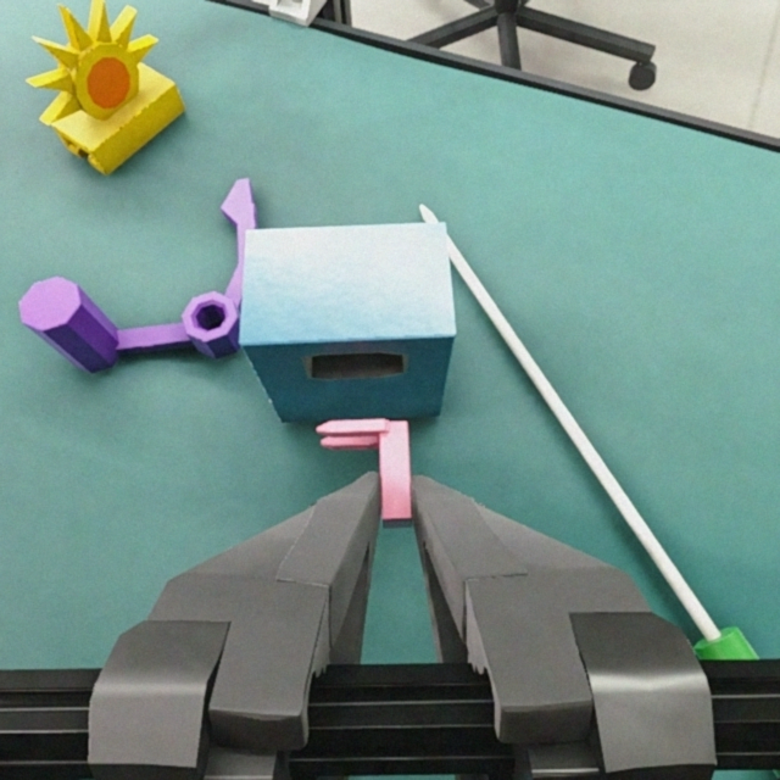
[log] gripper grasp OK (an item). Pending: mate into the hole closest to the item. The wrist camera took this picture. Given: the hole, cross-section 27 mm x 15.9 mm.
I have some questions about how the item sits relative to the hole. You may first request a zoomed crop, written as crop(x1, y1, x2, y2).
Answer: crop(260, 340, 440, 520)
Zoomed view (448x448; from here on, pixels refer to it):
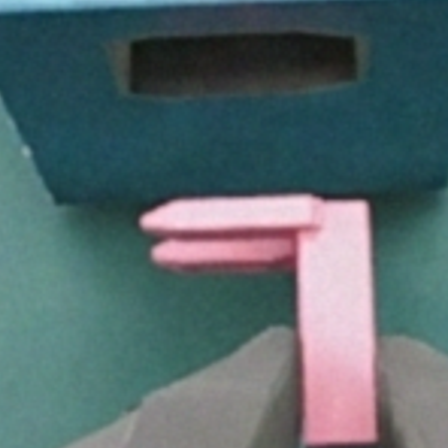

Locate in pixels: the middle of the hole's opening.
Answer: (240, 65)

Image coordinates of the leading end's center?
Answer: (257, 222)

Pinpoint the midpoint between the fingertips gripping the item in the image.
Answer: (338, 361)

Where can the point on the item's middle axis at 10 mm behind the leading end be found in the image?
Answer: (258, 305)

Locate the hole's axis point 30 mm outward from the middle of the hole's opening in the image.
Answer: (245, 317)

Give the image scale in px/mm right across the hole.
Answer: 8.7

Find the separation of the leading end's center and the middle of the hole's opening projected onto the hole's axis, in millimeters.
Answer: 16.8 mm

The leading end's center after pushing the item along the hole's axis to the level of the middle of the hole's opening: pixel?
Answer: (253, 89)

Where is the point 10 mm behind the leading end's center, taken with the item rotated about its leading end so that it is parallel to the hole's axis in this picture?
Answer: (259, 307)

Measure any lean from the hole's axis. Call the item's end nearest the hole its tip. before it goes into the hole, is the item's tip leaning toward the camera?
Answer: no

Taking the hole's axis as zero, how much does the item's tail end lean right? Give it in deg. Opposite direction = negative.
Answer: 0

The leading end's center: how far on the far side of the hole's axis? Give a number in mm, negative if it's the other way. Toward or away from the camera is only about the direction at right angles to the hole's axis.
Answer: 6.9
